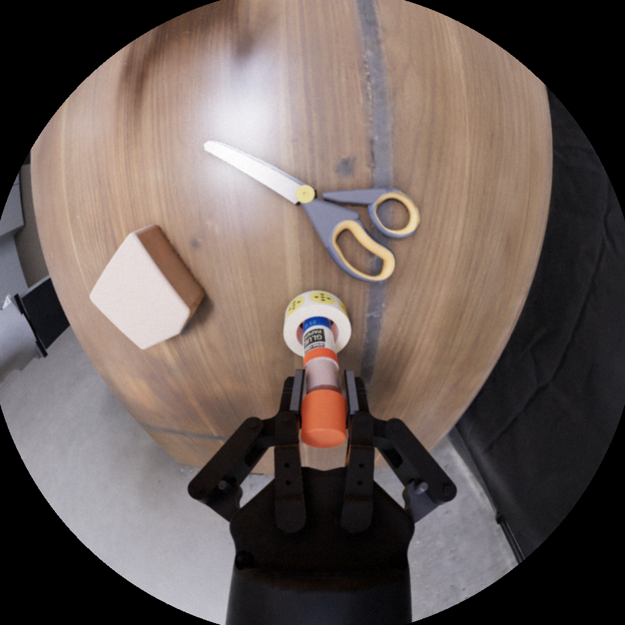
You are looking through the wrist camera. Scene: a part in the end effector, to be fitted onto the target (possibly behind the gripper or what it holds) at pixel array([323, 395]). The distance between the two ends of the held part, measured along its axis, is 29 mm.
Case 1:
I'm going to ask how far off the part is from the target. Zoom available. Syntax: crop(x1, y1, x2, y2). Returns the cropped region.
crop(280, 360, 380, 460)
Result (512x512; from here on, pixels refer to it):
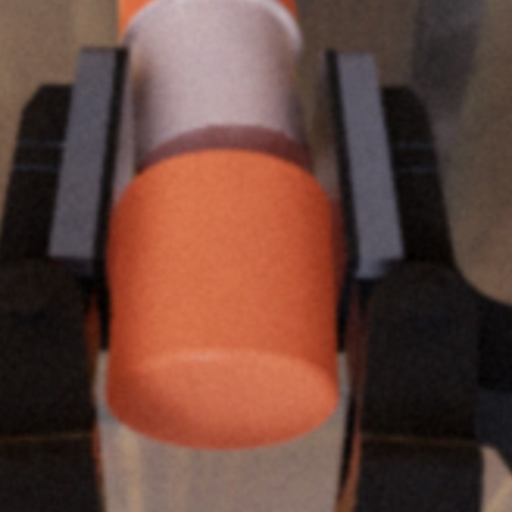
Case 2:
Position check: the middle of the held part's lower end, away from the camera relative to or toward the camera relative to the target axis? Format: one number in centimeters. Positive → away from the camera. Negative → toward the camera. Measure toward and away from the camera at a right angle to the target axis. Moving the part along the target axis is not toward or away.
-0.17
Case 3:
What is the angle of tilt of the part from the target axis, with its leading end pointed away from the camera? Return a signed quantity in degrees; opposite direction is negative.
0
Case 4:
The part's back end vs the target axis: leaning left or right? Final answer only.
left
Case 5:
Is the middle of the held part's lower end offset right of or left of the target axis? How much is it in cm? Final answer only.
left, 0.04 cm
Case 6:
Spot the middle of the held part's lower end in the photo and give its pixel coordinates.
(224, 212)
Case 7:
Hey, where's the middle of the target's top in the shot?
(224, 179)
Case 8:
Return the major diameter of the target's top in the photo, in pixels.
179 px
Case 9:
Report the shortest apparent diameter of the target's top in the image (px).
105 px
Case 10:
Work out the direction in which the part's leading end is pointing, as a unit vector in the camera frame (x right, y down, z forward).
[0.04, -0.53, 0.85]
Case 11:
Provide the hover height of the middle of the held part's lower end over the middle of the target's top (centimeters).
0.68 cm
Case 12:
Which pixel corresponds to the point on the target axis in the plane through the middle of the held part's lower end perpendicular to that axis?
(228, 219)
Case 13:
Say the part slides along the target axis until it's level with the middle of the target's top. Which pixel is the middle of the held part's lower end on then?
(220, 172)
